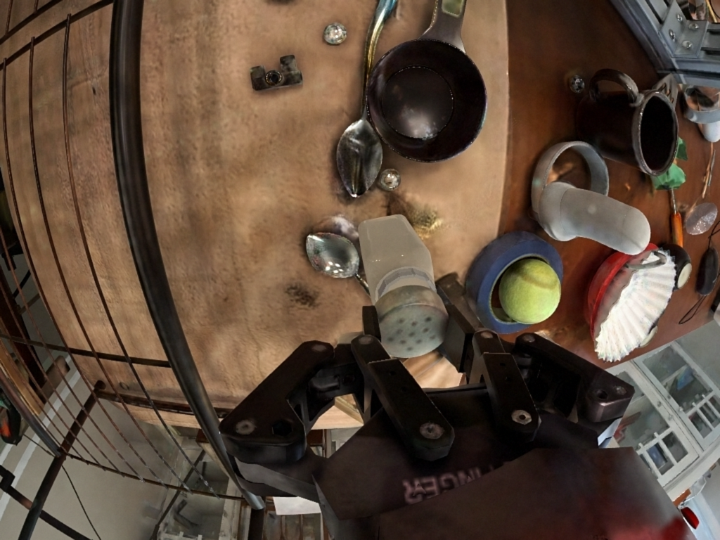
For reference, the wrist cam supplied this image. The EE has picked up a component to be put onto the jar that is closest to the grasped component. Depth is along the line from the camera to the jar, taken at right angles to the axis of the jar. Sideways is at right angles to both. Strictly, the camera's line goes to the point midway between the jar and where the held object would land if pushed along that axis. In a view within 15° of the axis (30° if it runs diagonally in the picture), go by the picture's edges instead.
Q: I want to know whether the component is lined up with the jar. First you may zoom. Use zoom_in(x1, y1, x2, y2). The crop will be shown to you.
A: zoom_in(350, 230, 480, 360)
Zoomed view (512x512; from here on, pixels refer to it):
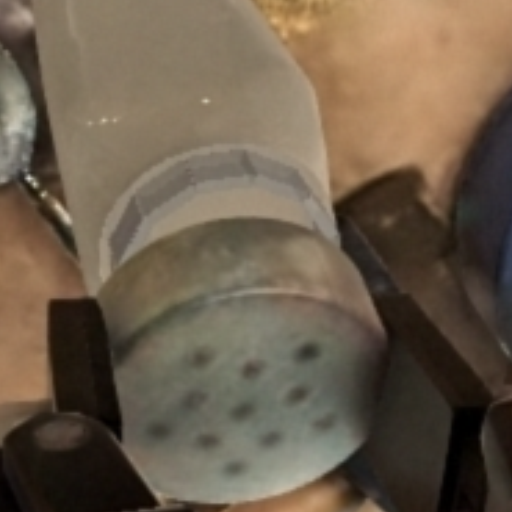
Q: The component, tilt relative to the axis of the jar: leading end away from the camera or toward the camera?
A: toward
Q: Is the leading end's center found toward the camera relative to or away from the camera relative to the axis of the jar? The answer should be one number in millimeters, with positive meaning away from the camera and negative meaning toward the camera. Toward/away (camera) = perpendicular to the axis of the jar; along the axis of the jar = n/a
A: -1.9
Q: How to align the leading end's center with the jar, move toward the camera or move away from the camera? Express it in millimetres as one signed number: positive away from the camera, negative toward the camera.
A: 1.9
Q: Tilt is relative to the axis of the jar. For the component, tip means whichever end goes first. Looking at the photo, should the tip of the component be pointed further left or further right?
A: It should be pointed further left.
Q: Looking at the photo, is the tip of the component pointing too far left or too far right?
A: It's pointing too far right.
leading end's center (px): [225, 330]
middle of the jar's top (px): [230, 279]
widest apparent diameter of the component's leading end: 291 px
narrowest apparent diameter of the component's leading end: 213 px
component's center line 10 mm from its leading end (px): [237, 377]
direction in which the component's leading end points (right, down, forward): [-0.05, -0.53, 0.85]
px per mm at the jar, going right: 6.6
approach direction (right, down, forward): [-0.07, -0.45, 0.89]
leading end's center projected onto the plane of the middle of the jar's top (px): [206, 276]
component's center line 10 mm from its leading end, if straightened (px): [239, 372]
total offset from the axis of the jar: 3.9 mm
